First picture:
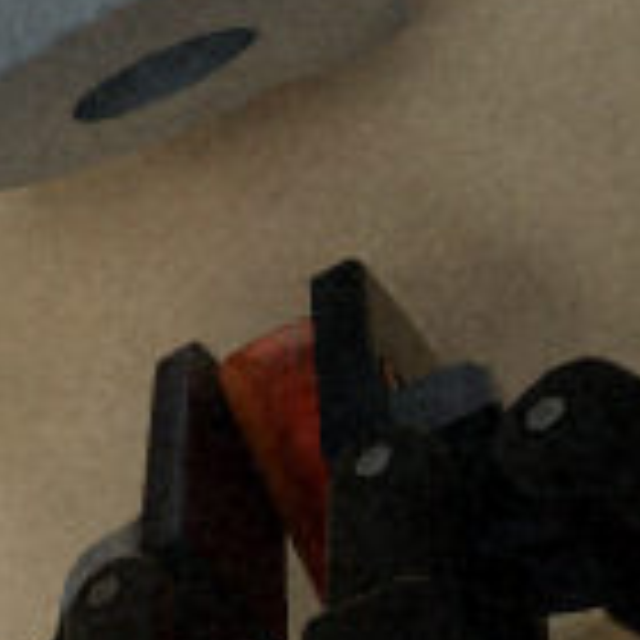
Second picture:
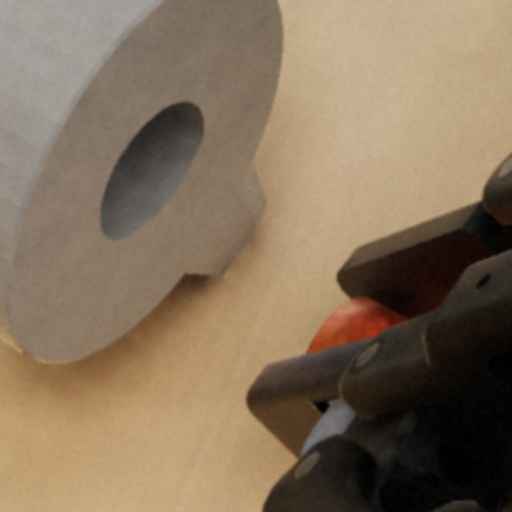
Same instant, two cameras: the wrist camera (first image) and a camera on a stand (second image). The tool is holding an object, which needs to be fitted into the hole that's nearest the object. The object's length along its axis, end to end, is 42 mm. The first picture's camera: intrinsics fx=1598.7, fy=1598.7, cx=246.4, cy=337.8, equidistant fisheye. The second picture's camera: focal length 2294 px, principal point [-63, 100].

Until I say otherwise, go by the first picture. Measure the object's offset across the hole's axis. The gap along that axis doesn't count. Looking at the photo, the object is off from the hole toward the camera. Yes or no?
No
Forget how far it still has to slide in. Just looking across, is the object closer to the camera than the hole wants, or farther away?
farther away
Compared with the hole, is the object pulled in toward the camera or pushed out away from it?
Pushed out
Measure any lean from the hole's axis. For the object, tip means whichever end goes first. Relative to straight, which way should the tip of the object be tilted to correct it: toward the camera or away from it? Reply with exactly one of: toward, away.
toward
